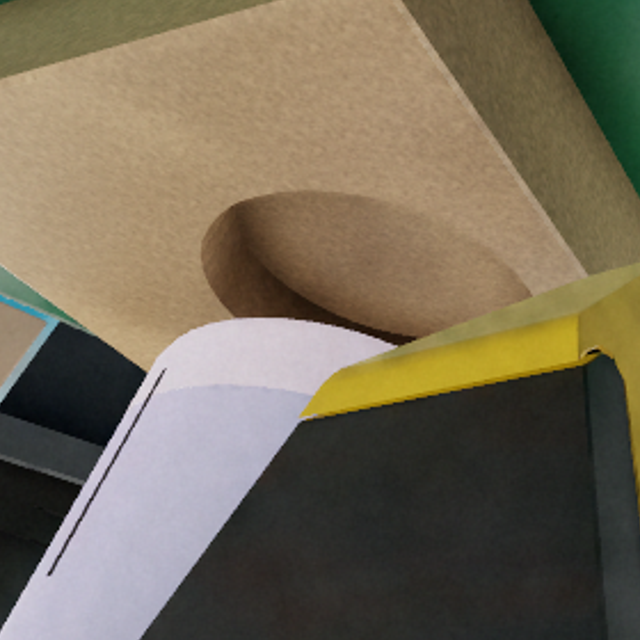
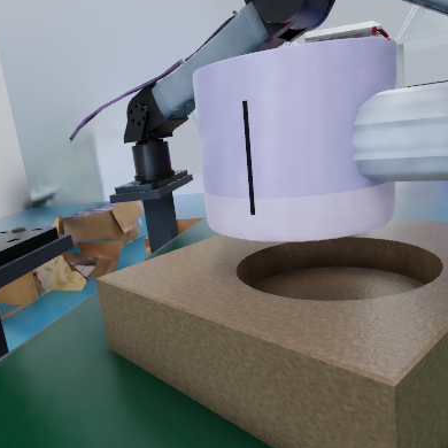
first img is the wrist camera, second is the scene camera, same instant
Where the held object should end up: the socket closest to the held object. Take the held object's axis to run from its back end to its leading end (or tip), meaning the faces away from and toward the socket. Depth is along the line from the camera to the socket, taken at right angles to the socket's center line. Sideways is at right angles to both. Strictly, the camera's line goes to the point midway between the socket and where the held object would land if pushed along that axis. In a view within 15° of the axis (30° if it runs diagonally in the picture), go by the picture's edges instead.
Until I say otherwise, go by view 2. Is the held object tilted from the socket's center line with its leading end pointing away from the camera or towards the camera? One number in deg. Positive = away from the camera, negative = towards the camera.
1.0
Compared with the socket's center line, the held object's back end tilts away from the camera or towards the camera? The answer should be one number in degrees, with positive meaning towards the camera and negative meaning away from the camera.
1.0
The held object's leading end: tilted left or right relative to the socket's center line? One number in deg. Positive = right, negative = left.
-2.0
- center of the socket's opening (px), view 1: (374, 304)
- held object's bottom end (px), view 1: (328, 406)
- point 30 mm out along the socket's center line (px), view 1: (315, 445)
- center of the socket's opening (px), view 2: (330, 262)
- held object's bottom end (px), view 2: (295, 218)
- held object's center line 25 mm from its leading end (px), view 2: (291, 149)
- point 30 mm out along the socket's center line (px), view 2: (325, 181)
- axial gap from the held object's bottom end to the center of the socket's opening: 17.9 mm
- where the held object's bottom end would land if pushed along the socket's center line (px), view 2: (299, 265)
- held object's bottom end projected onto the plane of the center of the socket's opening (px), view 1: (360, 328)
